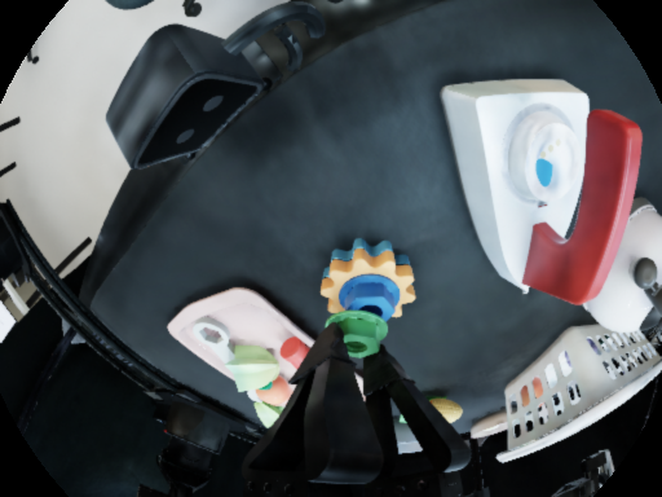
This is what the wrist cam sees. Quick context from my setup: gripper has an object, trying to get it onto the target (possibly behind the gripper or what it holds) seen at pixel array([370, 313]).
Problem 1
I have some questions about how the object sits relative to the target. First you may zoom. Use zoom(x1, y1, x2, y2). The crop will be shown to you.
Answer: zoom(290, 250, 430, 390)
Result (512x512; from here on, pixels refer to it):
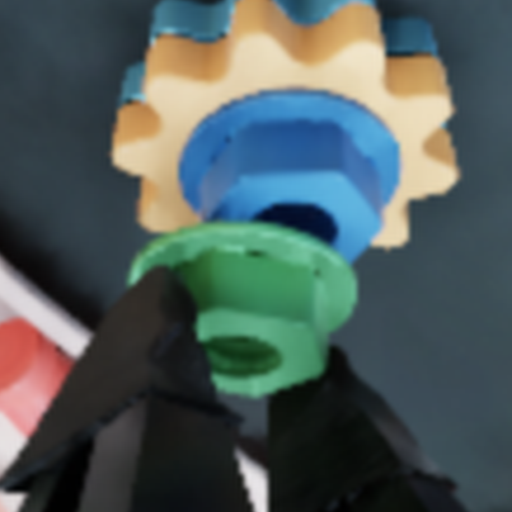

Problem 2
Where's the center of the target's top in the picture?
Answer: (292, 232)

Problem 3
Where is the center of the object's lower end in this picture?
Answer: (243, 285)

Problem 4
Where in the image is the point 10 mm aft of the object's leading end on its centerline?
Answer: (238, 342)

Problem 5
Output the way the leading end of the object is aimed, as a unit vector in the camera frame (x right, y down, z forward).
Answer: [0.13, -0.64, 0.76]

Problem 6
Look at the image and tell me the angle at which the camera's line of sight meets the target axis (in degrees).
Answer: 50.3

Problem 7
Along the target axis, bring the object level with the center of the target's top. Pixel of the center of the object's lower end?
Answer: (243, 277)

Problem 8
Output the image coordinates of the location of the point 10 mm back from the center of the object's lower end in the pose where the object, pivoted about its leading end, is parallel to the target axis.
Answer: (241, 340)

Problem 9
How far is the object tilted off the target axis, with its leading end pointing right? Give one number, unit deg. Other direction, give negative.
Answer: 2.8

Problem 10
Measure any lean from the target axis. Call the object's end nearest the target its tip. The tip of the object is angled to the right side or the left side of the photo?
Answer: It is angled to the right side.

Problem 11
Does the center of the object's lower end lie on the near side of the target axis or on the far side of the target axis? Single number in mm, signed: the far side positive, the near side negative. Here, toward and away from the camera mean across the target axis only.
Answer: 10.5

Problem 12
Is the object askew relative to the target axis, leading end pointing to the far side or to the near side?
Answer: Near side
